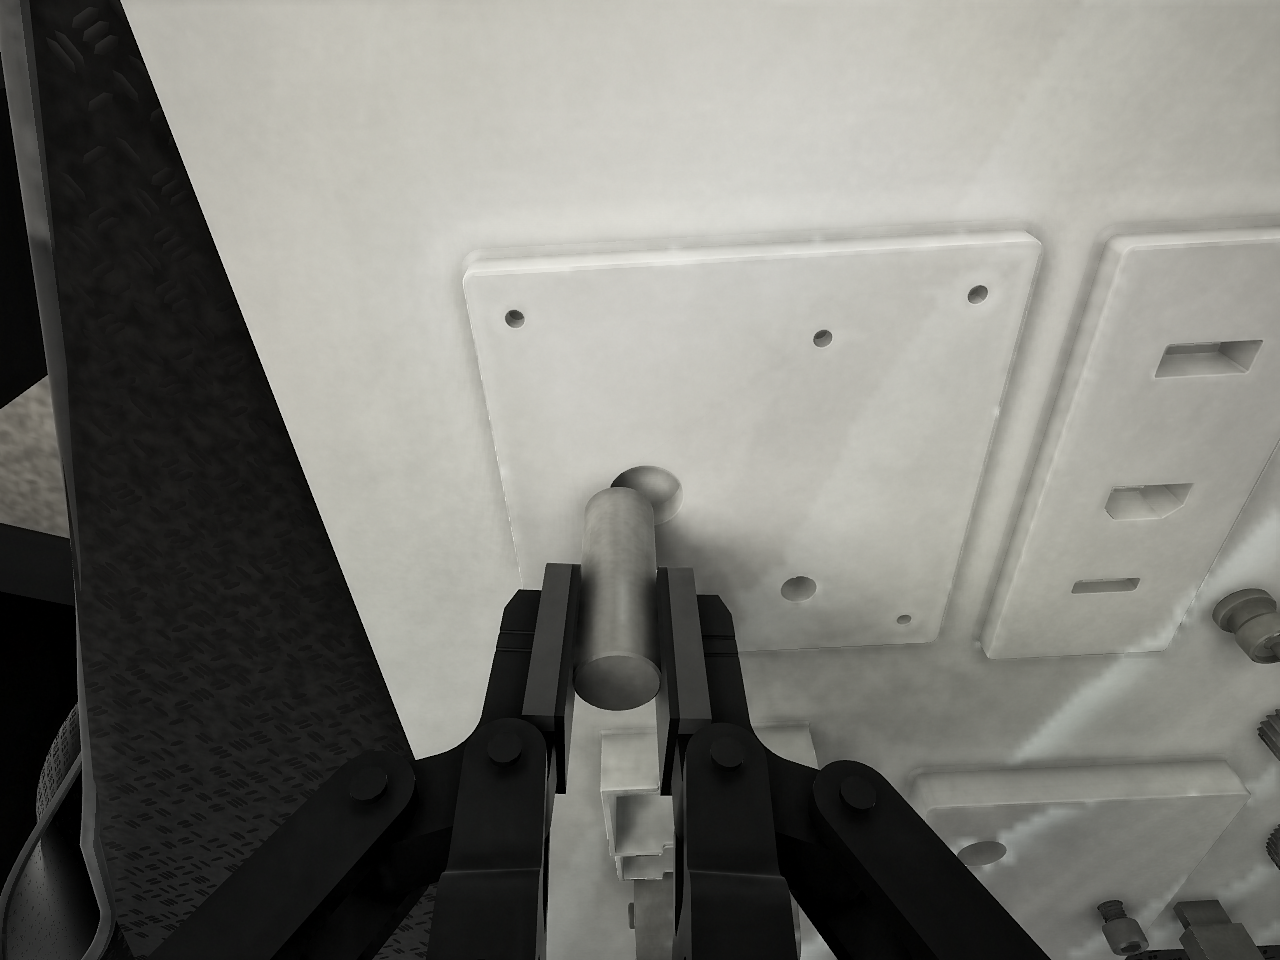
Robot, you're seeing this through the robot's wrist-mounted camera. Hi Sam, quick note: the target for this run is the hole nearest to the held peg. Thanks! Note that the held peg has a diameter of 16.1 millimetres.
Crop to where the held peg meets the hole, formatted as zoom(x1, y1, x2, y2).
zoom(470, 440, 770, 740)
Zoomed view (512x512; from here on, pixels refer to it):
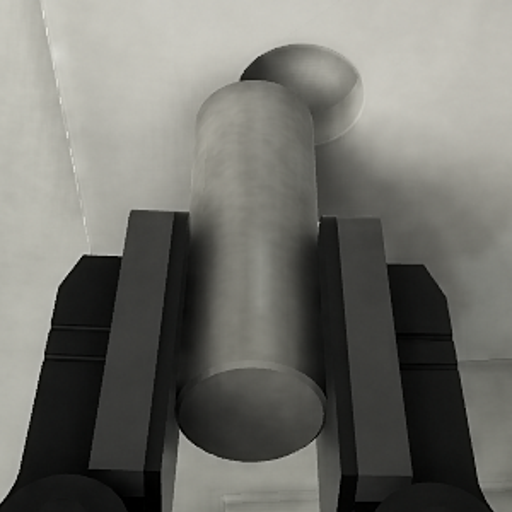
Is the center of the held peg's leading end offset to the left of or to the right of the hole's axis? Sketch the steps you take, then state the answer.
Leading end at [254, 125], hole at [300, 97]
Gap along the axis ≈ 0.9 mm
Pushed straight in, it lands at [254, 121]
Its miss has a component of 46.1 px to the left
Scale that way ≈ 7.32 px/mm
Offset = 46.1 / 7.32 = 6.3 mm
=> left
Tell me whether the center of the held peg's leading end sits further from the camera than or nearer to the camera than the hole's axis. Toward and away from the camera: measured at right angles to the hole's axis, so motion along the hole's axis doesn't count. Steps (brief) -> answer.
Leading end at [254, 125], hole at [300, 97]
Gap along the axis ≈ 0.9 mm
Pushed straight in, it lands at [254, 121]
Its miss has a component of 23.4 px further from the camera
Scale that way ≈ 5.81 px/mm
Offset = 23.4 / 5.81 = 4.0 mm
=> further
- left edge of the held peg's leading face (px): [195, 126]
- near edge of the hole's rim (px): [300, 44]
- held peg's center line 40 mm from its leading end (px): [251, 347]
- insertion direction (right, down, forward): [-0.02, -0.58, 0.81]
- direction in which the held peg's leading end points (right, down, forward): [-0.02, -0.58, 0.82]
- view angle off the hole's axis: 37 degrees
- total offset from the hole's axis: 7.5 mm
